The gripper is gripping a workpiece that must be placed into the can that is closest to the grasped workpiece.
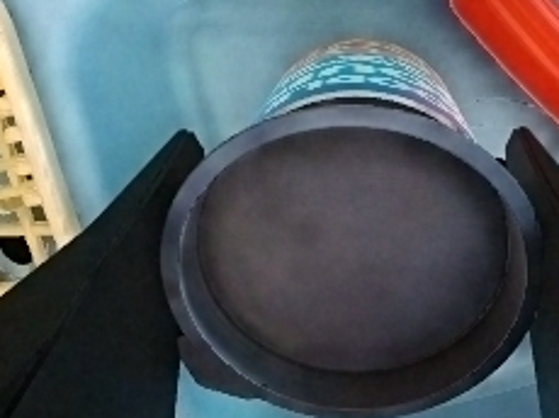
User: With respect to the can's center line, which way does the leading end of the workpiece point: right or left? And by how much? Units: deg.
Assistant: 0 degrees
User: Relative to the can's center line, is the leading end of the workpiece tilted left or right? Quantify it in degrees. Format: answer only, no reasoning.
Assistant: 0 degrees
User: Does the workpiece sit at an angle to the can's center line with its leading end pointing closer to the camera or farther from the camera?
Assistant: closer
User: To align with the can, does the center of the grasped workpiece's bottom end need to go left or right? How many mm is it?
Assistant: right, 0.7 mm
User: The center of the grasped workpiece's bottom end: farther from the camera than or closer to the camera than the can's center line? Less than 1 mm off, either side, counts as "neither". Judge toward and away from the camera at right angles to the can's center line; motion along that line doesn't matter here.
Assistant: closer
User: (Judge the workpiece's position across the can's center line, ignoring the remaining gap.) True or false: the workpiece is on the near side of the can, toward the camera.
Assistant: True
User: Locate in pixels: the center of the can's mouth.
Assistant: (357, 234)
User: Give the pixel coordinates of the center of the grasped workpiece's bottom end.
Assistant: (353, 253)
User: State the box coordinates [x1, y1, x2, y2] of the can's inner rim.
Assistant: [217, 95, 499, 351]
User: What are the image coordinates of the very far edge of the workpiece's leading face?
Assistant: (349, 369)
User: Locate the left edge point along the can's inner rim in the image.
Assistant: (215, 224)
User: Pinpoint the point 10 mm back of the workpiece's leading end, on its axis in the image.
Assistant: (352, 283)
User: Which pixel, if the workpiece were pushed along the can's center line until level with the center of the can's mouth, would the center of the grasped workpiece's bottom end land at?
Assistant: (354, 220)
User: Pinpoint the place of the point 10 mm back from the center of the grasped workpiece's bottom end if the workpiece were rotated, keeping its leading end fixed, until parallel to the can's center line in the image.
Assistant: (352, 277)
